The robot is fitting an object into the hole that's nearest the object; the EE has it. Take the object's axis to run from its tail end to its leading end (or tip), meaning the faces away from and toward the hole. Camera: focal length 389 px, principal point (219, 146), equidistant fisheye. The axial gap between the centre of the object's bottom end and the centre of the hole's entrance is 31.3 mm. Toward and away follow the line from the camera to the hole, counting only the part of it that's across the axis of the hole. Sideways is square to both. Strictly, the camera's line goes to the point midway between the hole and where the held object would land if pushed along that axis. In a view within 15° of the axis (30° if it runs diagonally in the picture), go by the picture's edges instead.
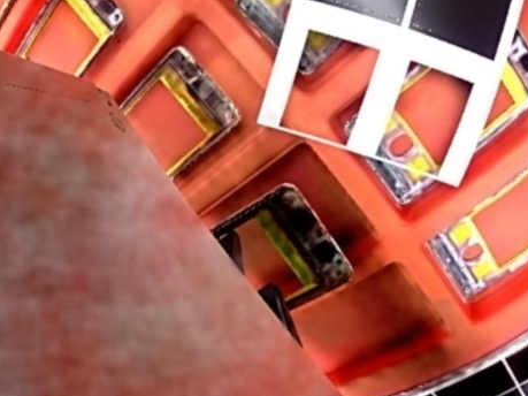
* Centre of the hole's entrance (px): (244, 257)
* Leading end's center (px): (230, 279)
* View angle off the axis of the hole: 36 degrees
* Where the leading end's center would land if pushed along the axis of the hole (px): (249, 243)
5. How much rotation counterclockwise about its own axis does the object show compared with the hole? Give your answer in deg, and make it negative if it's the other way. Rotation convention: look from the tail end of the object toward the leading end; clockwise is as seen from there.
-5
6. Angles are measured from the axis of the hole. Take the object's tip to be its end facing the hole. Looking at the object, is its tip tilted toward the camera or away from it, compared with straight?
away
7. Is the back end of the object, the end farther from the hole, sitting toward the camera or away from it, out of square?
Toward the camera
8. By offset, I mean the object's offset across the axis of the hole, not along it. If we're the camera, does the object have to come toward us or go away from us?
away from us
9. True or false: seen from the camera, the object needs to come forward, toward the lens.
False
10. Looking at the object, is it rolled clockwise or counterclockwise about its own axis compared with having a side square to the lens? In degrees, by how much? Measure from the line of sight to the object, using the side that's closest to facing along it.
Clockwise, 32 degrees
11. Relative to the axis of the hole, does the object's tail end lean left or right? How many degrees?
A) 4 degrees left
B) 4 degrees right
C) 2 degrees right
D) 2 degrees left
C
